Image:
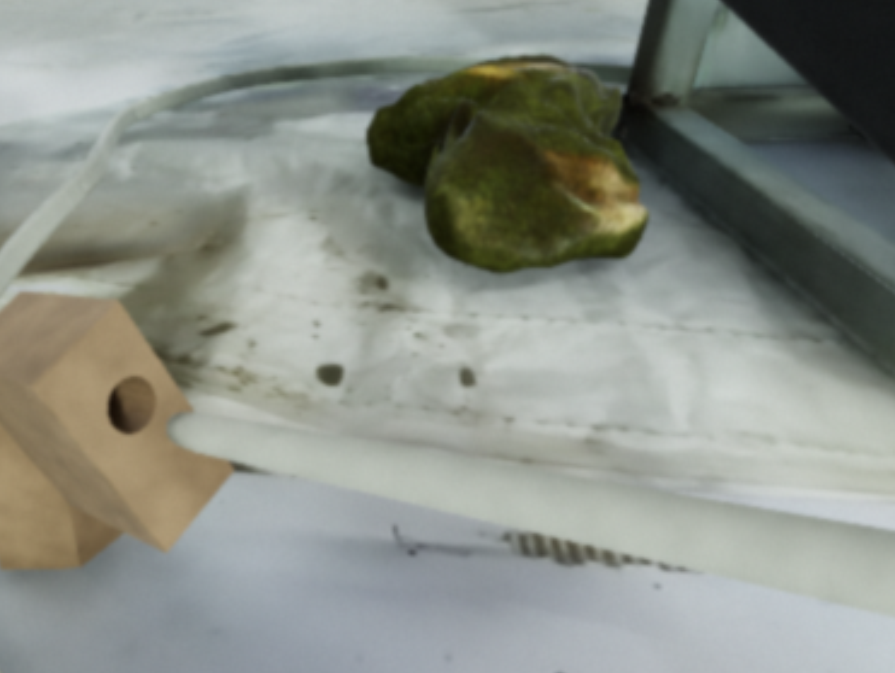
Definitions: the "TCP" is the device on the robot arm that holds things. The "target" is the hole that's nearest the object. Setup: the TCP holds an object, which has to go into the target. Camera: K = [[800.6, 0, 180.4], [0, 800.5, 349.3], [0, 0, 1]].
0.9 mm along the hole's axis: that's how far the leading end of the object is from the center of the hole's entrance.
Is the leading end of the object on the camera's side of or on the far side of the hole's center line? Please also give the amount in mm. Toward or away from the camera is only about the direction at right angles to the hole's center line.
far side, 9.7 mm
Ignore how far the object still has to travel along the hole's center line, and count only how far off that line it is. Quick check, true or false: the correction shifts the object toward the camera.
True
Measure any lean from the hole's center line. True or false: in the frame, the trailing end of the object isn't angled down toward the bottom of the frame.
True
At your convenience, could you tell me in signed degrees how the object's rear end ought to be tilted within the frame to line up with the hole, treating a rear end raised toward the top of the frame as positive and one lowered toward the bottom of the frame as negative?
-3°
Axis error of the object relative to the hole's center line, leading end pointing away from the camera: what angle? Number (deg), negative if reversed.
+2
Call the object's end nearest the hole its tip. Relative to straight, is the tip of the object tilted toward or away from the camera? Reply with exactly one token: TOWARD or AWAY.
AWAY
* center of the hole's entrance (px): [132, 405]
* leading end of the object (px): [173, 426]
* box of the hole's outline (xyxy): [107, 376, 155, 434]
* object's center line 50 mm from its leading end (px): [393, 471]
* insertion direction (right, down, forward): [-0.61, -0.10, 0.79]
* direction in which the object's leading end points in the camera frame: [-0.60, -0.04, 0.80]
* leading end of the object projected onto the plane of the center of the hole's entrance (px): [170, 426]
